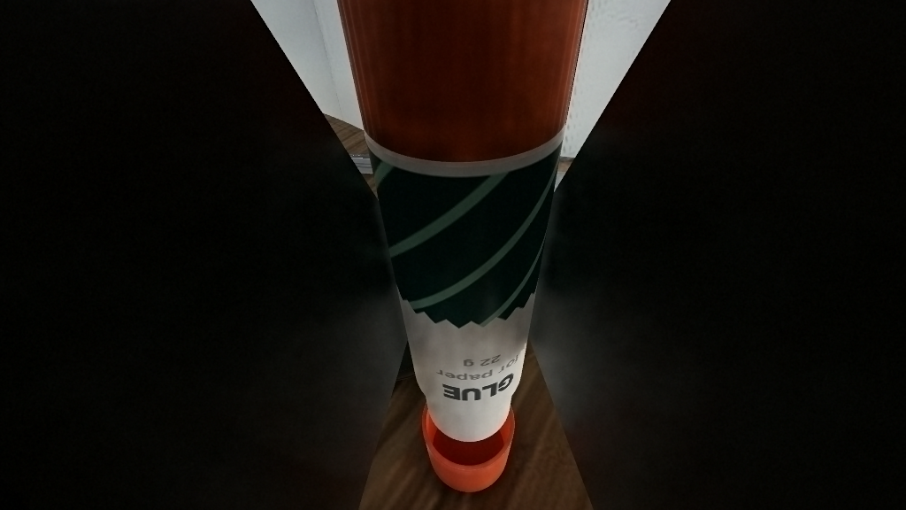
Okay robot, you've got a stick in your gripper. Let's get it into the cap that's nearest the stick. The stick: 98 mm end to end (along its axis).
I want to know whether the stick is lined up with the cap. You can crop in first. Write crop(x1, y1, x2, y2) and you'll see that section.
crop(170, 30, 650, 510)
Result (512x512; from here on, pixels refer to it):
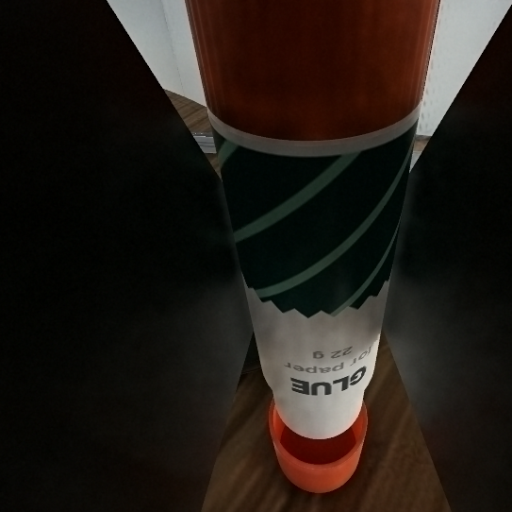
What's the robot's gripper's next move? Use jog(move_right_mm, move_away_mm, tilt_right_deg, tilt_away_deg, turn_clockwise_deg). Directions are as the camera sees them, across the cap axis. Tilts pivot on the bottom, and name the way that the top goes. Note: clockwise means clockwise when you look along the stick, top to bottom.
jog(-0.2, -3.7, 0, -2, 0)
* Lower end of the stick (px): (318, 392)
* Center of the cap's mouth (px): (317, 414)
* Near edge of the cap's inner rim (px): (318, 465)
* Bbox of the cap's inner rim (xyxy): [272, 372, 362, 464]
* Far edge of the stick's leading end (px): (317, 353)
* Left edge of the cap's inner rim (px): (272, 414)
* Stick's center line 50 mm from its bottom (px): (316, 262)
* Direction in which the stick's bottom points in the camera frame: [0.04, 0.73, 0.68]
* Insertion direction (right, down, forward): [0.03, 0.71, 0.71]
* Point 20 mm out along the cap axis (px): (317, 381)
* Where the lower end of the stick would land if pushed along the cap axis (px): (318, 400)
